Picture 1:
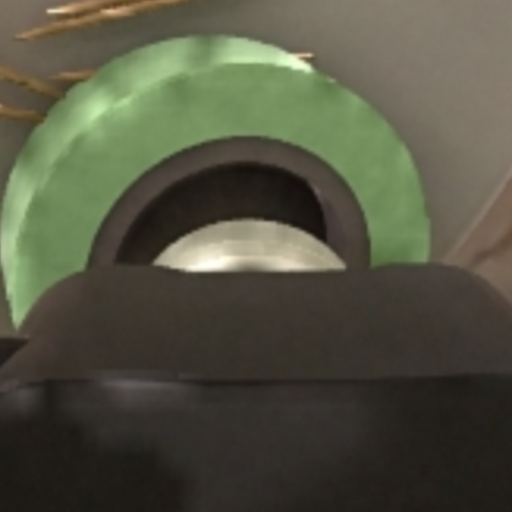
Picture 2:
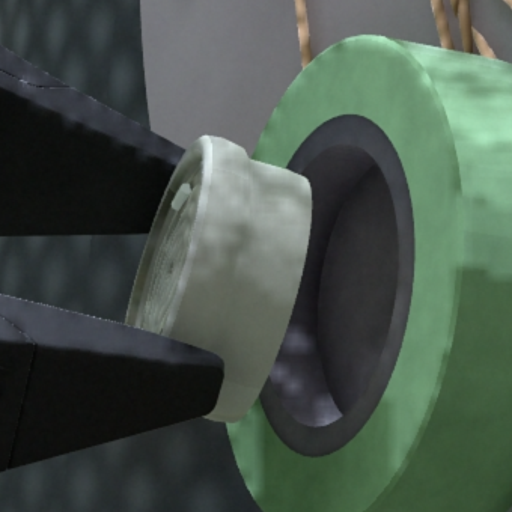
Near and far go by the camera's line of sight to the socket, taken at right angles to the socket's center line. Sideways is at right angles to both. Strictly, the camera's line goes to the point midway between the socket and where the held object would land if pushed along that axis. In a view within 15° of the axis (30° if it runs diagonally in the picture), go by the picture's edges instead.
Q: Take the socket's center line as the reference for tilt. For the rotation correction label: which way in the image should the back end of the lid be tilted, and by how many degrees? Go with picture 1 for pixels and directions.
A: Right, 15°
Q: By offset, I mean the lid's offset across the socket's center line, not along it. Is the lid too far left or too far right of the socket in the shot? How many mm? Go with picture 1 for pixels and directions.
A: Left, 2.7 mm
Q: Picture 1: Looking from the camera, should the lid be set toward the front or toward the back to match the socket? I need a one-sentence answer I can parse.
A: It should be set toward the front.
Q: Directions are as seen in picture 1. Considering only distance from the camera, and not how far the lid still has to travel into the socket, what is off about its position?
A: It is too far from the camera
